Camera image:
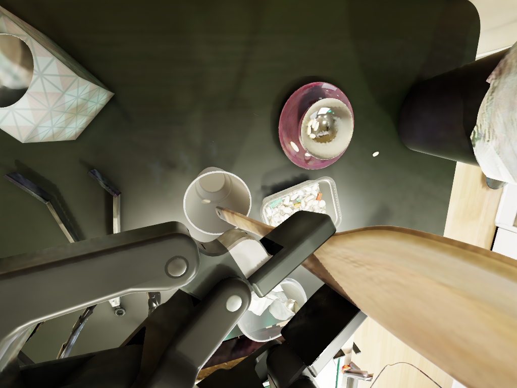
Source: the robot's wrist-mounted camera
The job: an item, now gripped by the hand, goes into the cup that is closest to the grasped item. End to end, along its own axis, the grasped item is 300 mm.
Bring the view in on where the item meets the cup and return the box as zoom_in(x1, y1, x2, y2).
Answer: zoom_in(140, 140, 270, 270)
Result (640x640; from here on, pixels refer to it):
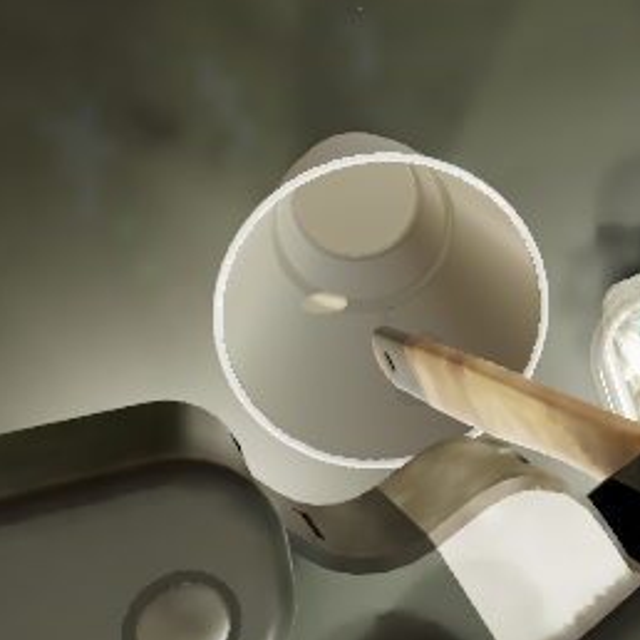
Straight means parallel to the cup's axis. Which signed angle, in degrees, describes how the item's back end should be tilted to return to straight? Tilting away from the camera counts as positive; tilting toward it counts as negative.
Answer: +12°
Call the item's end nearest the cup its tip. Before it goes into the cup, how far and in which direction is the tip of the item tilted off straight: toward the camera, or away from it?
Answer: 12° away from the camera
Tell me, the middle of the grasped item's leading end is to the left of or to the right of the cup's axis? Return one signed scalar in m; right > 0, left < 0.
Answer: -0.0029
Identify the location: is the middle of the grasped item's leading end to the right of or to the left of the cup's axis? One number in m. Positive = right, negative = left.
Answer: -0.0029
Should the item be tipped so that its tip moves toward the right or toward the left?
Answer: Its tip should move toward the right.
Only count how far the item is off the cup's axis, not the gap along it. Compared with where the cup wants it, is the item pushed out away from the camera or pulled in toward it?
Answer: Pushed out
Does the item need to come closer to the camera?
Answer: Yes.
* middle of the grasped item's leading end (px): (387, 356)
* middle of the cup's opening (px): (387, 317)
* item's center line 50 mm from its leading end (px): (434, 379)
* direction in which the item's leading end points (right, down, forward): [-0.39, -0.03, 0.92]
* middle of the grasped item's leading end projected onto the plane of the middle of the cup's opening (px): (381, 333)
